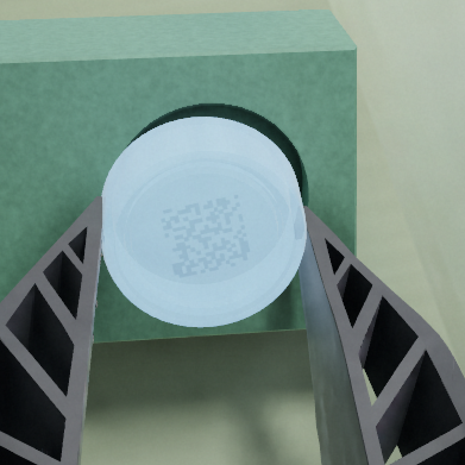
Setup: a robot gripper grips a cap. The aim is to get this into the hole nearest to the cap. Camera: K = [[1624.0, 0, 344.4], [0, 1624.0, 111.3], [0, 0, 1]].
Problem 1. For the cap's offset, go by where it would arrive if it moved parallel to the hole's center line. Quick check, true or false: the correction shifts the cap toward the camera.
False
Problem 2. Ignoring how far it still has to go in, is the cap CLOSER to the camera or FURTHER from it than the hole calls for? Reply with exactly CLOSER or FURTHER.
CLOSER
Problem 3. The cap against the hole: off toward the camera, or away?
toward the camera
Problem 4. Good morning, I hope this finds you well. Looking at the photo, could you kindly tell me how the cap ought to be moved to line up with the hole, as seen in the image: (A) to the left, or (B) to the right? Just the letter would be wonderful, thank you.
B
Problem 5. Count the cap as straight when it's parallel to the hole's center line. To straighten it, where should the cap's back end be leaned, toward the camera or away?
It should be leaned toward the camera.
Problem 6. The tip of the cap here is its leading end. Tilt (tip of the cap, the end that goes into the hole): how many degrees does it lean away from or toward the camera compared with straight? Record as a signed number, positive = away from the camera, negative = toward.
-8°
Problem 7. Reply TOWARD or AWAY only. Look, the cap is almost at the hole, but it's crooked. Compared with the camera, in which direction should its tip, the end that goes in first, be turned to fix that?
AWAY
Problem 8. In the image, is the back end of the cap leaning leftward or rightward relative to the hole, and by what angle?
Leftward, 3°
